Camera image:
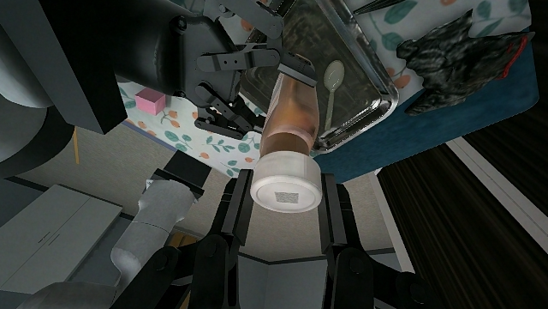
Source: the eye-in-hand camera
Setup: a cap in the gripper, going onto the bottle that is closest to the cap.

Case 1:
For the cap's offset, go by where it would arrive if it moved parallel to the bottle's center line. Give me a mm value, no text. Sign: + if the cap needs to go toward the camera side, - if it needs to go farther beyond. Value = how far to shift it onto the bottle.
-7.6
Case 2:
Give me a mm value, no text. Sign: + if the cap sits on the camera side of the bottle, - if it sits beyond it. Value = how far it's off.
7.6
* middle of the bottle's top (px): (283, 168)
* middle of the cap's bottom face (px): (287, 172)
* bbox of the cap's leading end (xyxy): [255, 150, 320, 189]
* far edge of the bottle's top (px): (282, 183)
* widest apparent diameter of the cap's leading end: 66 px
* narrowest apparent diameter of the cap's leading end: 39 px
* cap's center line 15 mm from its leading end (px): (285, 194)
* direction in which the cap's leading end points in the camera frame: [0.11, -0.74, 0.67]
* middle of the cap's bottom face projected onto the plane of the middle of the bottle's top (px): (287, 161)
